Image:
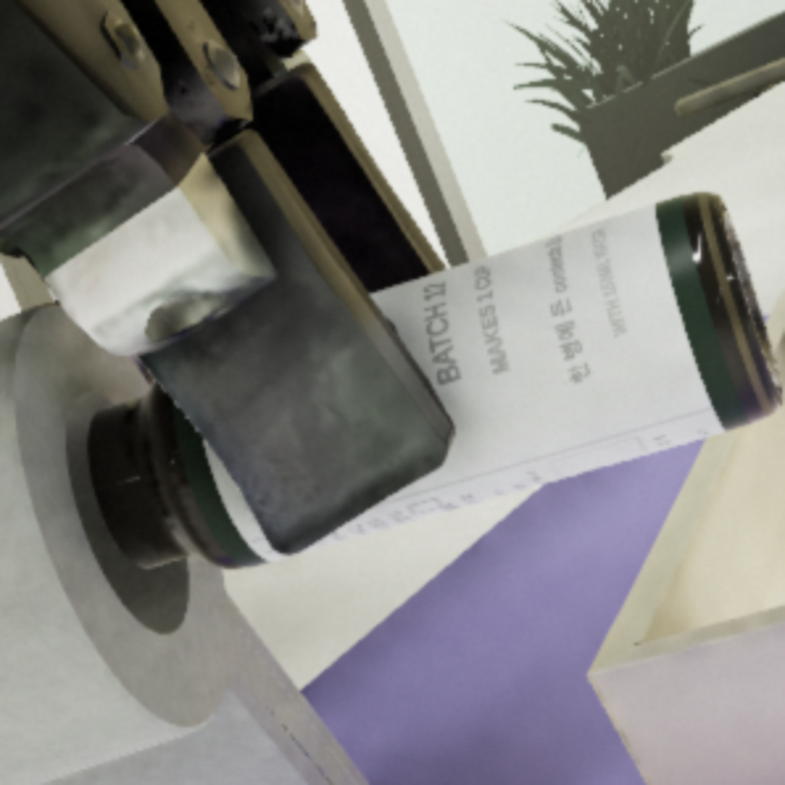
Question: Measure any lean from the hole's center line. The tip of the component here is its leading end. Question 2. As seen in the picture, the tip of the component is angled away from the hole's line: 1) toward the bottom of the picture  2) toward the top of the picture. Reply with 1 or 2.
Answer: 2

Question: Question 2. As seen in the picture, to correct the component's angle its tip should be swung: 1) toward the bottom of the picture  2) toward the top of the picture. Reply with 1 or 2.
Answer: 1

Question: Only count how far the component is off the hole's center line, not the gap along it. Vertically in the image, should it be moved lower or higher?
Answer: Lower

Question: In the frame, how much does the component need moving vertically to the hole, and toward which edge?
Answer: 2.7 mm, toward the bottom edge
